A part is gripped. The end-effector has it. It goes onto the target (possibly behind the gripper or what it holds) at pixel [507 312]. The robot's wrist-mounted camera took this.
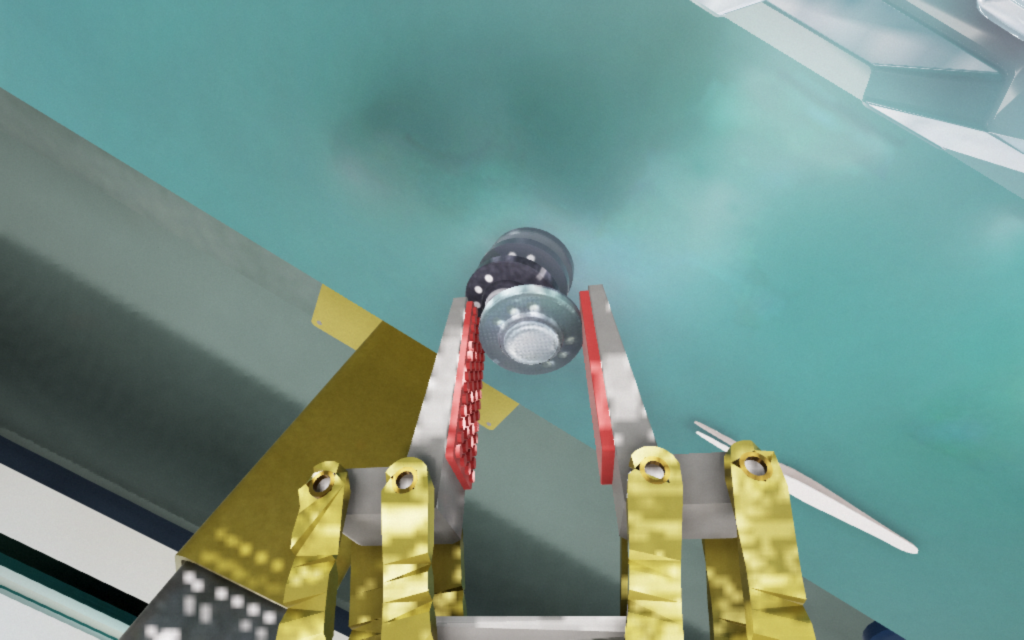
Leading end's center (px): [531, 327]
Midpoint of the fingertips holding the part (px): [530, 319]
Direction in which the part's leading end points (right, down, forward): [0.06, -0.59, 0.80]
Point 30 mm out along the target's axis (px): [481, 367]
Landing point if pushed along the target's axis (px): [533, 321]
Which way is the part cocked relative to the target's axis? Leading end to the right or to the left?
Left
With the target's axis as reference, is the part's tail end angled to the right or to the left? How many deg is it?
Right, 11 degrees
